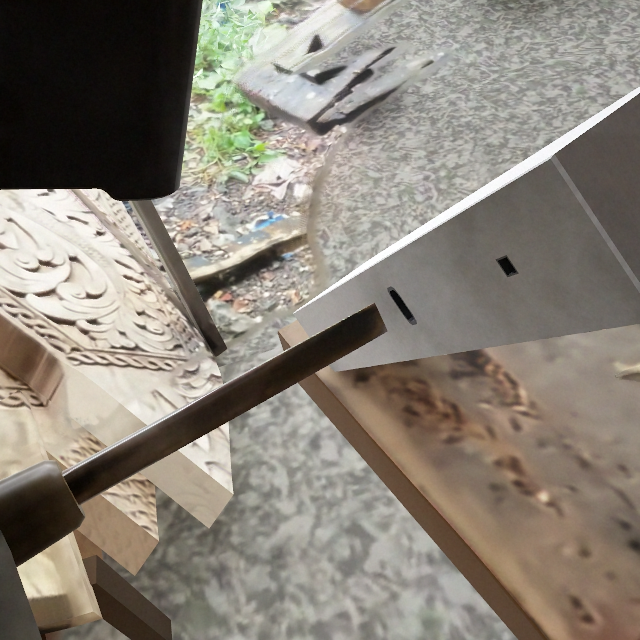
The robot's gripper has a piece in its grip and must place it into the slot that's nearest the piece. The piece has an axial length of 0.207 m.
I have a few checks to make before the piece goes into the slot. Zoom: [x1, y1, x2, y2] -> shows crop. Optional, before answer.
[290, 250, 450, 410]
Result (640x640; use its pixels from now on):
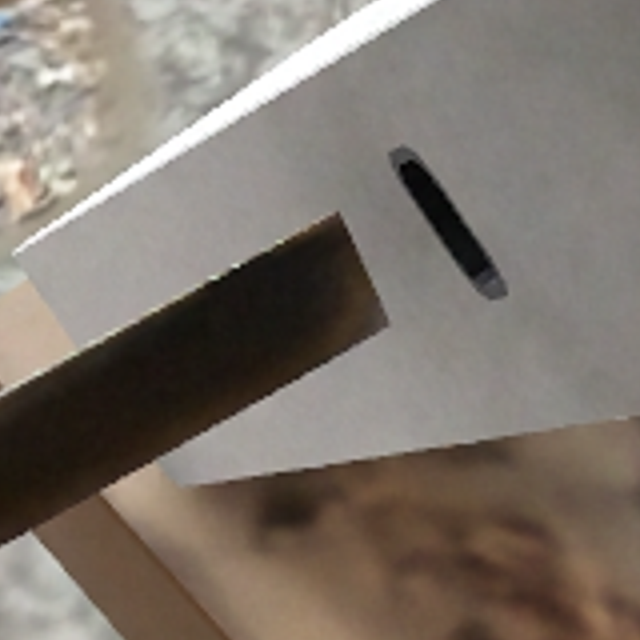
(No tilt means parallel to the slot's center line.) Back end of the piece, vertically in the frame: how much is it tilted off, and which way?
7°, up
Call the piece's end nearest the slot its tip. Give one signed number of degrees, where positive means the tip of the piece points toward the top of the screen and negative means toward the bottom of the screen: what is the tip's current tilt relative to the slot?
-7
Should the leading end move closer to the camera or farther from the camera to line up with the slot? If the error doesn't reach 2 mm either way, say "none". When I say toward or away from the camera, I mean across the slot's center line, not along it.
none
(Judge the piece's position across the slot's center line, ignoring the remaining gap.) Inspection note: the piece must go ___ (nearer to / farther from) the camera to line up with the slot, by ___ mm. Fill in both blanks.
Farther from, 1.2 mm
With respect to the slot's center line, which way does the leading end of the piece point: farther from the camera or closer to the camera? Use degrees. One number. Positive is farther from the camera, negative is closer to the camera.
6
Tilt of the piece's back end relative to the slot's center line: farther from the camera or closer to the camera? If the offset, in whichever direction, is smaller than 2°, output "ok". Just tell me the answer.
closer
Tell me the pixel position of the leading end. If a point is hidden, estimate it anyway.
(363, 268)
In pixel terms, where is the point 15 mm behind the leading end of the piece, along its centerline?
(186, 366)
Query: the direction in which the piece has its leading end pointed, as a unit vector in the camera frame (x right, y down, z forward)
[0.83, -0.44, 0.35]
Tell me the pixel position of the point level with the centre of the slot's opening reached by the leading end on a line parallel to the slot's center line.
(444, 208)
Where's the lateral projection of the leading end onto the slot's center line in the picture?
(367, 282)
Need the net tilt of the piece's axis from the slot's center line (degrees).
9
